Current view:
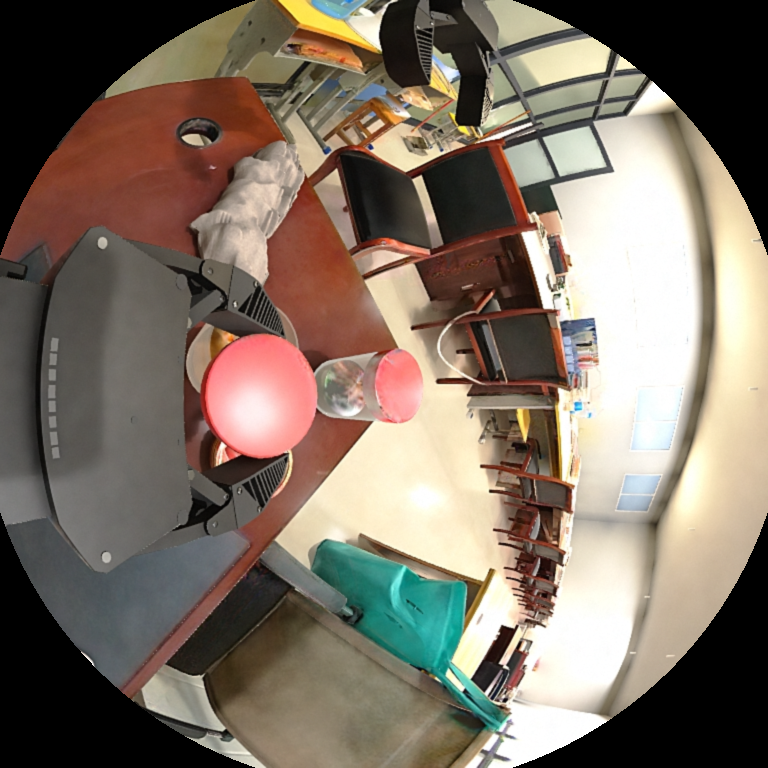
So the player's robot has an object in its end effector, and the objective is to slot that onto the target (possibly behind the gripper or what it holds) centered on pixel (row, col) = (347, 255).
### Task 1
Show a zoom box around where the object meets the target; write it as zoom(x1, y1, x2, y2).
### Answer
zoom(120, 200, 410, 490)
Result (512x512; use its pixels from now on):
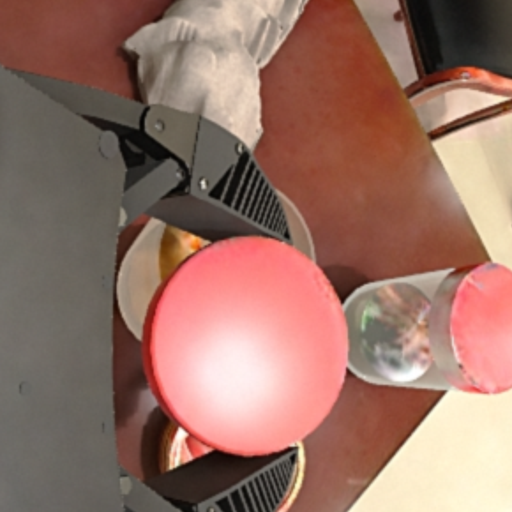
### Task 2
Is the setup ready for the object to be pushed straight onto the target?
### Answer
Not yet. Shift the object 29.4 mm toward the top of the picture and 7.9 mm further from the camera. Then push it straight on.
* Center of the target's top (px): (239, 260)
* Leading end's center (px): (241, 345)
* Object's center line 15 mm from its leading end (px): (256, 345)
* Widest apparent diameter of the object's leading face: 205 px
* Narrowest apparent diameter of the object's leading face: 185 px
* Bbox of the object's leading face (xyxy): [142, 243, 327, 448]
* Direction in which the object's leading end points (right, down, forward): [-0.72, 0.03, 0.69]
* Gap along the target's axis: 4.6 mm
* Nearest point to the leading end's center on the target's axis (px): (244, 258)
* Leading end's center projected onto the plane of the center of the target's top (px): (237, 345)
